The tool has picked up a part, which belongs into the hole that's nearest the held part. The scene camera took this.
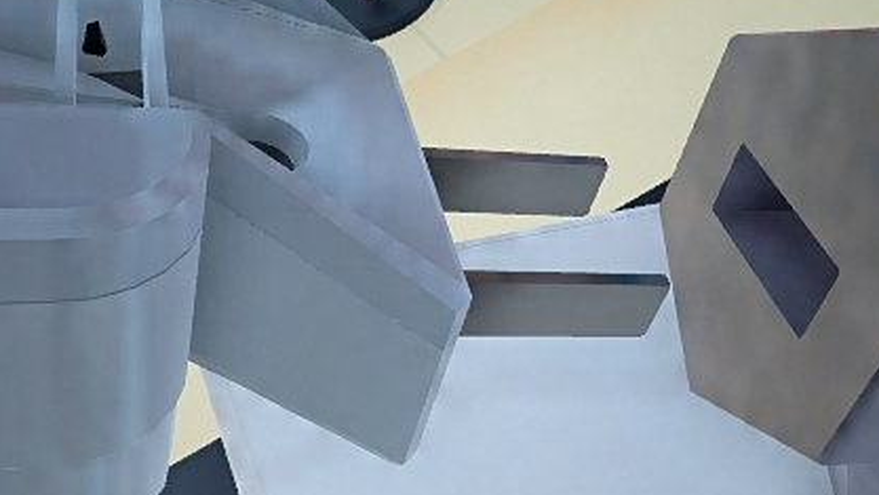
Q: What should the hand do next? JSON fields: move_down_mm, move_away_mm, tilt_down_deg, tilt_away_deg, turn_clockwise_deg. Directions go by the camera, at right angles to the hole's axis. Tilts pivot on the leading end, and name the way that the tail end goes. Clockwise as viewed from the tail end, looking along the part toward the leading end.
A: {"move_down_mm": -0.5, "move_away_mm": -0.3, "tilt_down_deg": 1, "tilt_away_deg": 1, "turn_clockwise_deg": -3}
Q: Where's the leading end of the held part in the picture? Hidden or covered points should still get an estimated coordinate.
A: (624, 243)
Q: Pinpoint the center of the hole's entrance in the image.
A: (770, 237)
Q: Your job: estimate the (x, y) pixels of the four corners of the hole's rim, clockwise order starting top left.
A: (742, 141), (841, 271), (799, 340), (711, 208)
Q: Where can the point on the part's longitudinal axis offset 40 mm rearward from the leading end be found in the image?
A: (33, 225)
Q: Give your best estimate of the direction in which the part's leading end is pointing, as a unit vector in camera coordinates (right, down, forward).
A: [0.96, 0.00, 0.29]
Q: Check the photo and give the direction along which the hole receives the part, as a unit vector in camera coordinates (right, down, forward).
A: [0.96, -0.02, 0.27]
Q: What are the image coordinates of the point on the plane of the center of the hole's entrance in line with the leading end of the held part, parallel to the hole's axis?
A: (767, 243)
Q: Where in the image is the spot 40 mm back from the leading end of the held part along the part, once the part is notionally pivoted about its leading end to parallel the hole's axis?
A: (34, 241)
